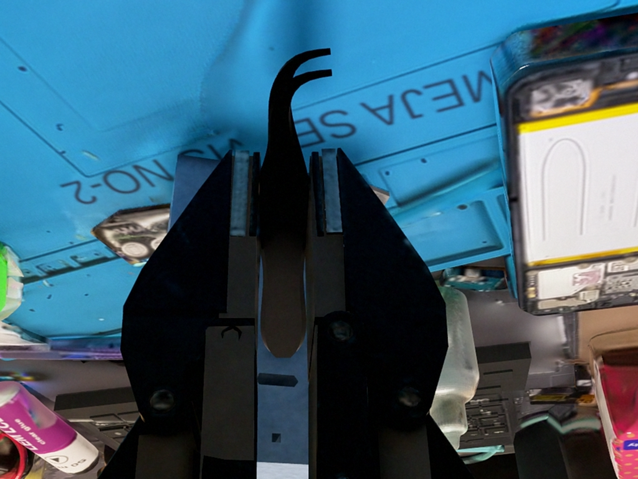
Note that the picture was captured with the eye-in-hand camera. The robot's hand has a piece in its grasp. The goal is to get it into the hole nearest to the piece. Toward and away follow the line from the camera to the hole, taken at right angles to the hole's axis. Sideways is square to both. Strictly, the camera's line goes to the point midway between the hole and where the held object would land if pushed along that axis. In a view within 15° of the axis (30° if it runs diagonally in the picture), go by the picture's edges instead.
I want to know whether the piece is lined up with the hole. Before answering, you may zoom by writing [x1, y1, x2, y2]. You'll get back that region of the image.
[180, 230, 350, 400]
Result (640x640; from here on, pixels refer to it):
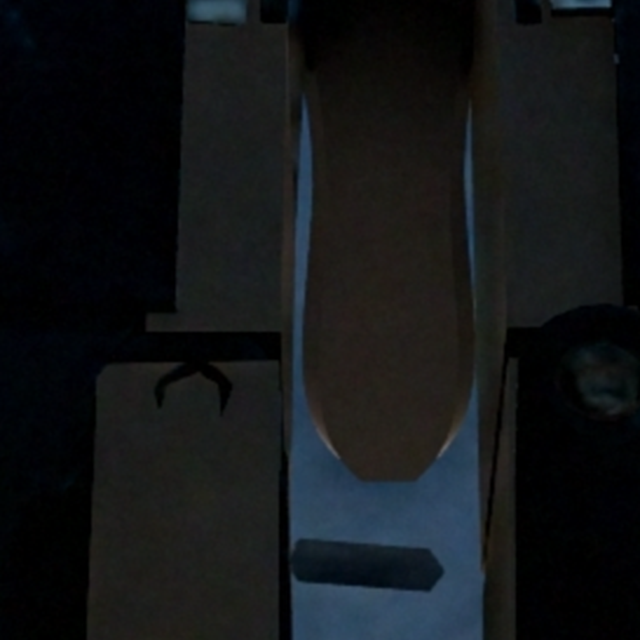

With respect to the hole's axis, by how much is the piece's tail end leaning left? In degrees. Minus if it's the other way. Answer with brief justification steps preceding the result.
Leading end at (388, 468)
50 mm back along its center line: (391, 76)
If it were straight, that would be at (564, 128)
The difference has a component of 177.8 px left
At about 16.61 px/mm, that's 177.8 / 16.61 = 10.7 mm
Its tail end leans asin(10.7 / 50) = 12° that way, so its leading end points right
Answer: 12

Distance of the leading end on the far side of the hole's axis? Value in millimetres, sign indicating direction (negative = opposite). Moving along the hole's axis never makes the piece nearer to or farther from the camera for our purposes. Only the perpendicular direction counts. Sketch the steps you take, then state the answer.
Leading end at (388, 468), hole at (364, 565)
Gap along the axis ≈ 24.0 mm
Pushed straight in, it lands at (325, 588)
Its miss has a component of 39.0 px closer to the camera
Scale that way ≈ 11.31 px/mm
Offset = 39.0 / 11.31 = 3.4 mm
Answer: -3.4

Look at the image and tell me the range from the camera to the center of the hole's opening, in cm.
23.1 cm

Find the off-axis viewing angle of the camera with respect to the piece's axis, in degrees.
28°
